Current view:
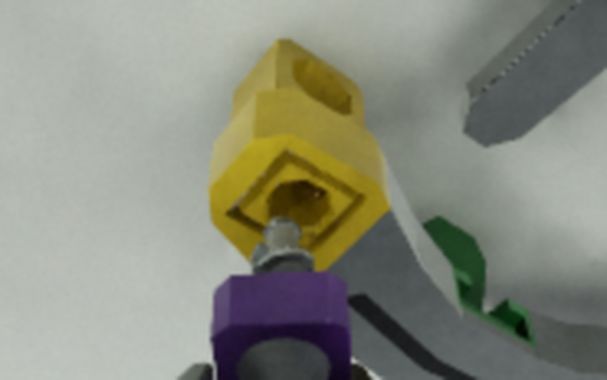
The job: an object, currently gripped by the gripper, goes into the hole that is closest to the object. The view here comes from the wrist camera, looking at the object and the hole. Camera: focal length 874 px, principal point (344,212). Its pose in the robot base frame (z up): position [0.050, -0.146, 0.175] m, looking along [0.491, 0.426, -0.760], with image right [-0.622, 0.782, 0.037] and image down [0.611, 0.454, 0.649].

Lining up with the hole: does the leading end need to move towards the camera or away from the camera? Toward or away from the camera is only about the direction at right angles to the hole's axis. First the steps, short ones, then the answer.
Leading end at (282,224), hole at (297,207)
Gap along the axis ≈ 8.7 mm
Pushed straight in, it lands at (283,194)
Its miss has a component of 12.0 px towards the camera
Scale that way ≈ 3.97 px/mm
Offset = 12.0 / 3.97 = 3.0 mm
=> Away
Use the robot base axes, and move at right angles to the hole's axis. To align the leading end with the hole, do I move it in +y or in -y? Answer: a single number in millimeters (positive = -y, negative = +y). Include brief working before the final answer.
Move right ≈ 2.9 mm, along [-0.58, 0.81, 0.00]
Move away from the camera ≈ 3.0 mm, along [0.81, 0.58, 0.00]
y: 2.9 × 0.81 + 3.0 × 0.58 = 4.1 mm
=> -4.1
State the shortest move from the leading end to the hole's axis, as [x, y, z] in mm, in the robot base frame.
[0.8, 4.1, 0.0]
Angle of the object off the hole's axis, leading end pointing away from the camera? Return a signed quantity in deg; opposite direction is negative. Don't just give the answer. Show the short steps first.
If it were straight, the object would be seen about 41° from end-on
It's seen about 41° from end-on
Its tail end leans 41 - 41 = 0°
=> 0
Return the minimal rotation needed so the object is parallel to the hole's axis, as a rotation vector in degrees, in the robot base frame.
[1, 1, 0]
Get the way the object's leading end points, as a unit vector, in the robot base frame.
[0.02, -0.02, -1.00]
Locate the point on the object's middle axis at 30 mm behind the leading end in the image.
(283,348)
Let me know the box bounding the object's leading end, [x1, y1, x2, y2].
[265, 211, 299, 237]
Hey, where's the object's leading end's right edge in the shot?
(299,224)
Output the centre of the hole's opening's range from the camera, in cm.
17.1 cm
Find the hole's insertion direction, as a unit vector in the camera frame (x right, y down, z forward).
[-0.04, -0.65, 0.76]
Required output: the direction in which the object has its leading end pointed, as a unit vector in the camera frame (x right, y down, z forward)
[-0.06, -0.65, 0.76]
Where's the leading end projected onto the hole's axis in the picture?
(297,237)
